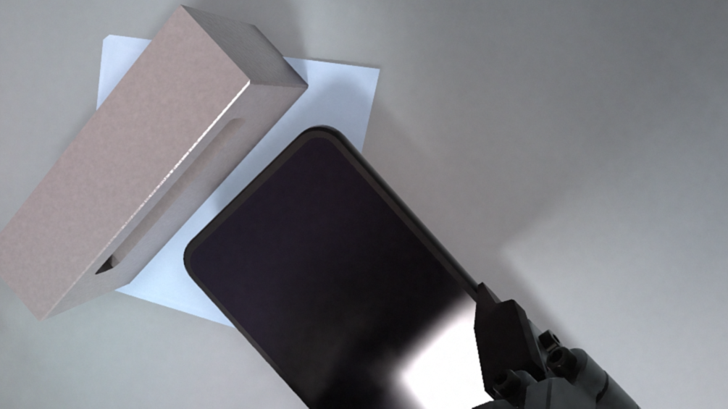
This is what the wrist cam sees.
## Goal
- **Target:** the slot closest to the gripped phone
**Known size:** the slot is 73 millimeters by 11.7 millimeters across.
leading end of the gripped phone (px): (245, 187)
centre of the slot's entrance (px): (169, 198)
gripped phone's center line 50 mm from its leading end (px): (351, 304)
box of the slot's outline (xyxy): [92, 117, 249, 276]
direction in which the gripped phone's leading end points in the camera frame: [-0.67, -0.74, -0.01]
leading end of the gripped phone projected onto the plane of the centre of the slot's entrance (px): (217, 155)

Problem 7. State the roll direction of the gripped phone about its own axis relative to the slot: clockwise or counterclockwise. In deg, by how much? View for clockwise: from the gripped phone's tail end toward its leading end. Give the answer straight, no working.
clockwise, 1 deg

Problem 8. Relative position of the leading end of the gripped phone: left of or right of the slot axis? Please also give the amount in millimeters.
right, 20 mm

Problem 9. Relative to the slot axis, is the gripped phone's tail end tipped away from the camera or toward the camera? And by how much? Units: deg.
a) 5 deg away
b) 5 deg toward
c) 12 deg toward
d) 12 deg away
a

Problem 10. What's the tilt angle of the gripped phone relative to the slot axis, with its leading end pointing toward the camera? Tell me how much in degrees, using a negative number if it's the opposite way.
+5
